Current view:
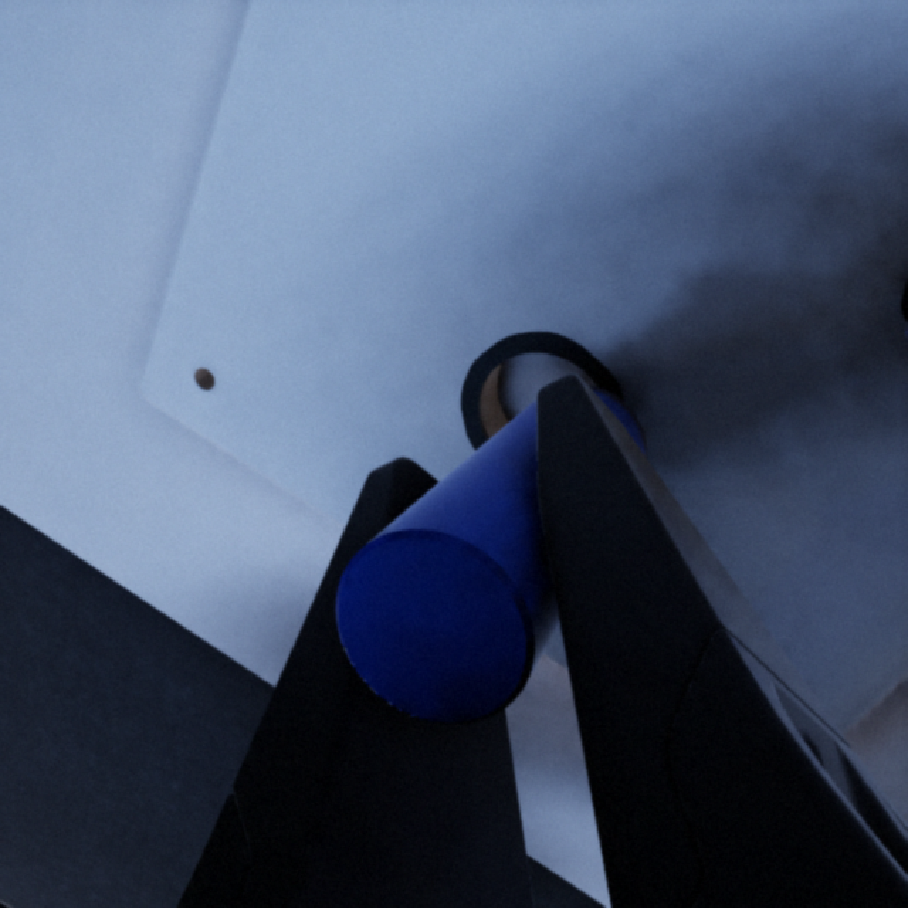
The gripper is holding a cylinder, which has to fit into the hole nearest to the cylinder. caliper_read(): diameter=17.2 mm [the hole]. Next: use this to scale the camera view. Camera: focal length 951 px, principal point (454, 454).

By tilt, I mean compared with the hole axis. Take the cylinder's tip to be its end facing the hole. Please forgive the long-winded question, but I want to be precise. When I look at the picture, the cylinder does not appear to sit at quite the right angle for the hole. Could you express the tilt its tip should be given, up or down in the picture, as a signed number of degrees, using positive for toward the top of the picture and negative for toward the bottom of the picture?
+8°
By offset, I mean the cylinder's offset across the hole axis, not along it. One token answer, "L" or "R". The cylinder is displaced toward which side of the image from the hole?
R
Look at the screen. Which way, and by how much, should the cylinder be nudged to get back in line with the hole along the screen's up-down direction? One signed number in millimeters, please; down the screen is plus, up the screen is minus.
-1.3 mm
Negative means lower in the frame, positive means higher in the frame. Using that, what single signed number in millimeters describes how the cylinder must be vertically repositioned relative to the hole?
+1.3 mm
